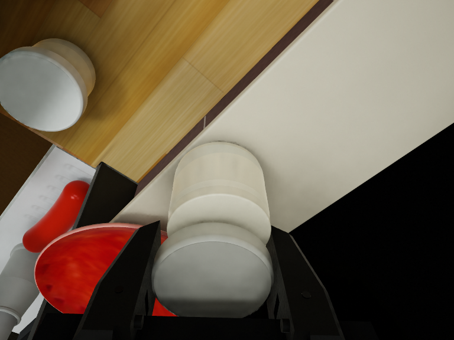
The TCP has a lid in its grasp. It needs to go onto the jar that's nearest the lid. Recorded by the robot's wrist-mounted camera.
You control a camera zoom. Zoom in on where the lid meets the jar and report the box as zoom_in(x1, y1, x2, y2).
zoom_in(130, 150, 310, 330)
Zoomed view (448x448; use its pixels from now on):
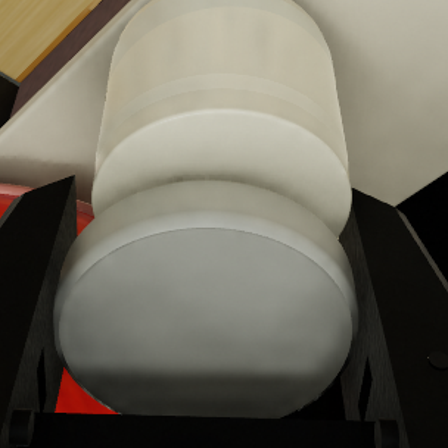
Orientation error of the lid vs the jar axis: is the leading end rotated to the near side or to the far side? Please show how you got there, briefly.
Leading end at (207, 293)
10 mm back along its center line: (206, 345)
If it were straight, that would be at (206, 351)
The difference has a component of 5.3 px to the near side
At about 4.01 px/mm, that's 5.3 / 4.01 = 1.3 mm
Its back end leans asin(1.3 / 10) = 7° that way, so its leading end points to the far side
Answer: Far side
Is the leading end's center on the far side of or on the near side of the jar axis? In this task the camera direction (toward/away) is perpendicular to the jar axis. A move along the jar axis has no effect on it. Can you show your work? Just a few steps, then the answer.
Leading end at (207, 293), jar at (222, 208)
Gap along the axis ≈ 6.0 mm
Pushed straight on, it lands at (207, 262)
Its miss has a component of 53.8 px to the far side
Scale that way ≈ 4.24 px/mm
Offset = 53.8 / 4.24 = 12.7 mm
Answer: Far side
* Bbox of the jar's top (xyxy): [93, 112, 352, 288]
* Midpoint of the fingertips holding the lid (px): (208, 238)
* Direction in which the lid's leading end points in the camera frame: [-0.02, -0.49, 0.87]
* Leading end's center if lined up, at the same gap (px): (222, 239)
